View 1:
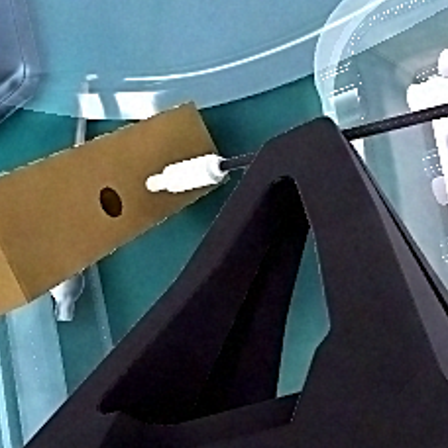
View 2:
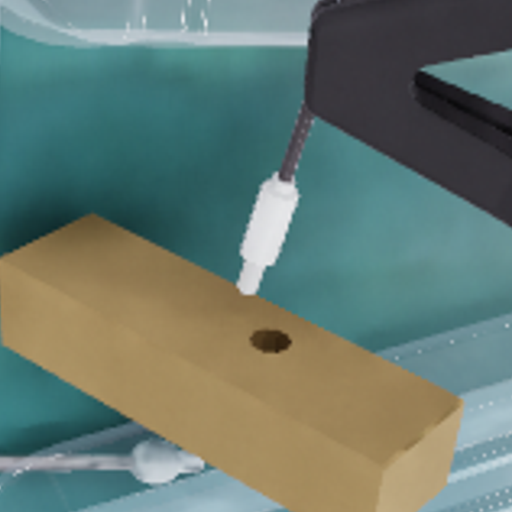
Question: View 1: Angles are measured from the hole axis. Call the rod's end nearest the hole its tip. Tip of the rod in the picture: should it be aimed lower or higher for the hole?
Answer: lower
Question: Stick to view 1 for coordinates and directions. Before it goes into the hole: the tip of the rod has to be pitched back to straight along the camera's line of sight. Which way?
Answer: Toward the lens
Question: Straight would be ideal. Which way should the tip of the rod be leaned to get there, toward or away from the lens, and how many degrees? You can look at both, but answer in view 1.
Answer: Toward the lens, 10°
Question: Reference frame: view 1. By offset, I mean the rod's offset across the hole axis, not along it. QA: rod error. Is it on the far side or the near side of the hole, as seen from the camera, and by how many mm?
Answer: Far side, 5.9 mm
